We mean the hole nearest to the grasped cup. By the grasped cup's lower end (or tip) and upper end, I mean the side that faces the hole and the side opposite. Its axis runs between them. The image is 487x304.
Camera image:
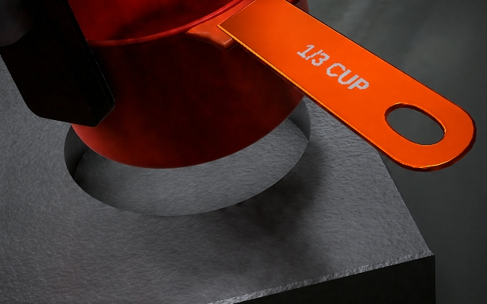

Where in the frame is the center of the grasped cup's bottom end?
x=193, y=83

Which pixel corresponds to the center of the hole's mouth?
x=187, y=133

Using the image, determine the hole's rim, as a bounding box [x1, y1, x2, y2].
[64, 62, 310, 215]

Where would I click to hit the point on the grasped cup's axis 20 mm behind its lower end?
x=171, y=18

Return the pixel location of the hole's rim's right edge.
x=309, y=113

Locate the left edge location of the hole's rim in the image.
x=63, y=152

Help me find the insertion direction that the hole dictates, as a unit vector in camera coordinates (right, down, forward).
[0.10, 0.78, 0.62]

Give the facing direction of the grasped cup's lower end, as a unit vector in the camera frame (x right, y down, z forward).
[0.22, 0.71, 0.67]

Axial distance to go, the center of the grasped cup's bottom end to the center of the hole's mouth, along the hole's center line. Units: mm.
24 mm

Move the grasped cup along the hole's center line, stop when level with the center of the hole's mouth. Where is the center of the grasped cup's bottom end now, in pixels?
x=205, y=162

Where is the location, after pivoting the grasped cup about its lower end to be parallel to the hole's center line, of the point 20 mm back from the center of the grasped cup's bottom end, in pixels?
x=182, y=13

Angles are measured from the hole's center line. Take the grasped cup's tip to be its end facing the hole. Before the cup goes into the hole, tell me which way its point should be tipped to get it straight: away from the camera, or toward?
Toward

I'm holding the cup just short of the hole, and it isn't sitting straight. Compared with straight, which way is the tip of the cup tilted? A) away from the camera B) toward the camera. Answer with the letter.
A

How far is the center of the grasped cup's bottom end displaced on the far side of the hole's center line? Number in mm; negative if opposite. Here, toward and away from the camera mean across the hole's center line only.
-13

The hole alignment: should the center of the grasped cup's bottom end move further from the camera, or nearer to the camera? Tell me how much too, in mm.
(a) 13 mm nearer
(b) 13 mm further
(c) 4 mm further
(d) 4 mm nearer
b
